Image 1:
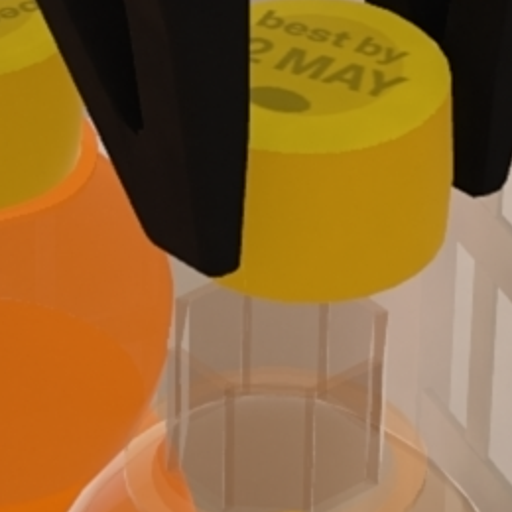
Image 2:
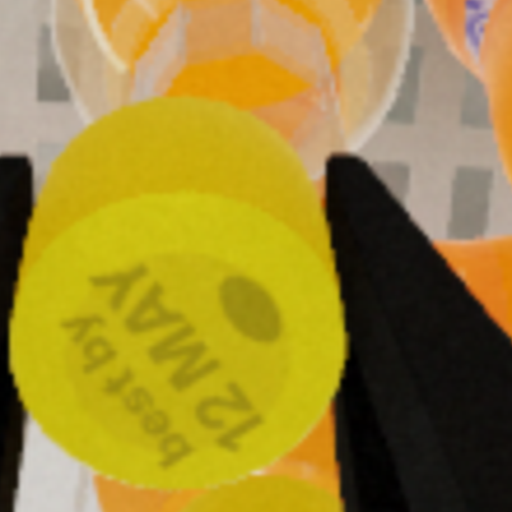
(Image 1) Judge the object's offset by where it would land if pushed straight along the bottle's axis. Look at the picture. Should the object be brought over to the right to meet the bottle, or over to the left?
left
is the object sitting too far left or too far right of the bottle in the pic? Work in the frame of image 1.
too far right
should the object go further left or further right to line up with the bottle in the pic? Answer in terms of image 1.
further left
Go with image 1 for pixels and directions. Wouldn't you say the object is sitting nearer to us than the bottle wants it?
No
